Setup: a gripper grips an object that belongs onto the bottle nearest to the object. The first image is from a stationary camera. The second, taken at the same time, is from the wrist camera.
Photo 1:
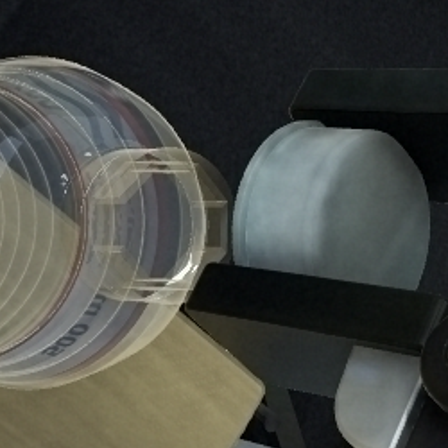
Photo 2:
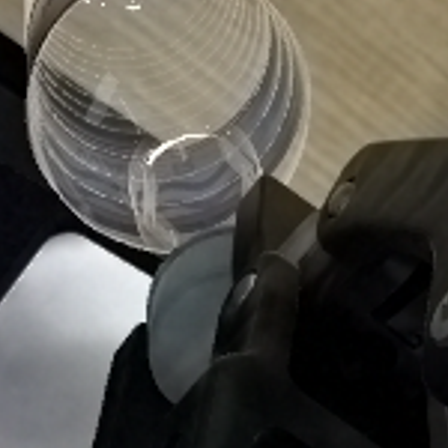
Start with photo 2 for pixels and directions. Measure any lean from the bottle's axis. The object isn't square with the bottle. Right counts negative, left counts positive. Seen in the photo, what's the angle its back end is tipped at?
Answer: 10°
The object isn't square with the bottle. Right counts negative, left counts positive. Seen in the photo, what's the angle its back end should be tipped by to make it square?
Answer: -10°
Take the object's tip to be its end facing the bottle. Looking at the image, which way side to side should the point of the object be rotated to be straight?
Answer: Left
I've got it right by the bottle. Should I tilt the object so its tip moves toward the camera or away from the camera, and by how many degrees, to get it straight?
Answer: Tip toward the camera, 7°
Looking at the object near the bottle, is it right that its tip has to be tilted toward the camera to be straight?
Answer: Yes
